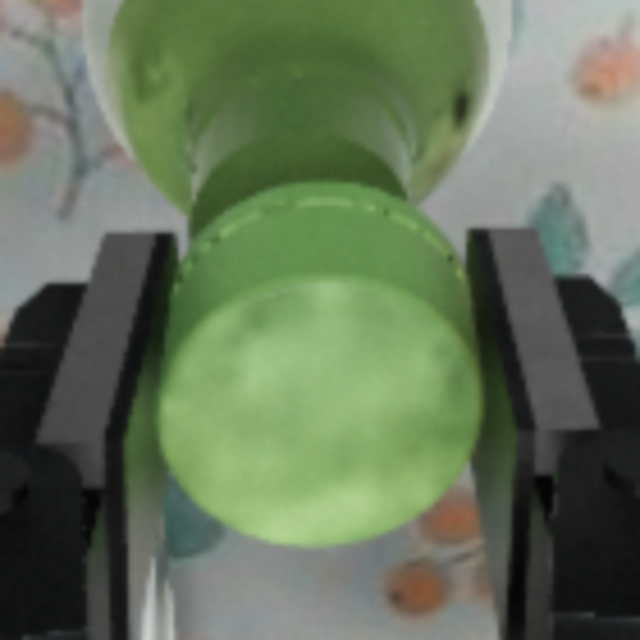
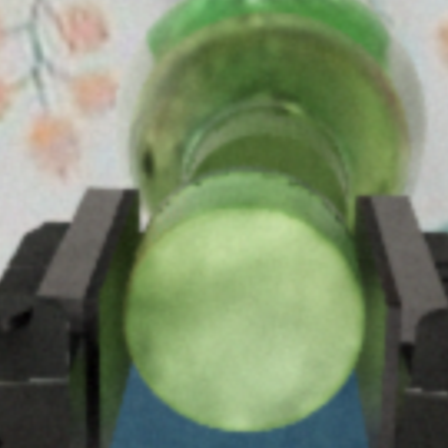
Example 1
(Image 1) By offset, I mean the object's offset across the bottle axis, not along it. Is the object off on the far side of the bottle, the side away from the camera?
No
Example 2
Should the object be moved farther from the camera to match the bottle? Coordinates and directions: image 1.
Yes
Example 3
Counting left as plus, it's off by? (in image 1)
-2 mm
